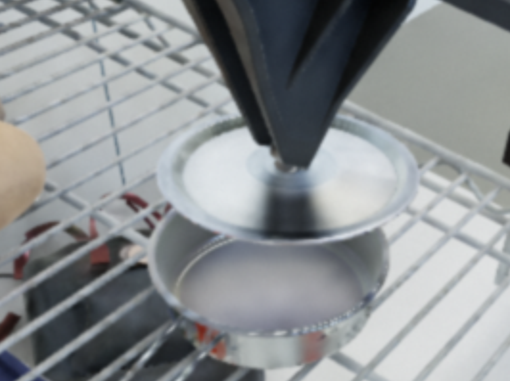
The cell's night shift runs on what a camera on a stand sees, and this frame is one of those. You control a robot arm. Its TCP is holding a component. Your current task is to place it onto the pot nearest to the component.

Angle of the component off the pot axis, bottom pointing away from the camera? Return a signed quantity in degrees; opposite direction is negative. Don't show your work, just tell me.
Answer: -6
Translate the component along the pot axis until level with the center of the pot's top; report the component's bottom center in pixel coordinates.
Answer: [293, 243]
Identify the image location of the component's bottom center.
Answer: [292, 175]
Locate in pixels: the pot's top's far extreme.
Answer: [272, 175]
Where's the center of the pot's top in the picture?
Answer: [272, 247]
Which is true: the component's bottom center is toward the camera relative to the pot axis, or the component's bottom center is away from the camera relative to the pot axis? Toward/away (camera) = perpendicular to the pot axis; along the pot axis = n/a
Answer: Away
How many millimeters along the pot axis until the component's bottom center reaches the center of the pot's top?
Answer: 36 mm
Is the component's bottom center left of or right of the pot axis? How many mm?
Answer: Right, 8 mm
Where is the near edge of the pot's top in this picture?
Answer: [272, 335]
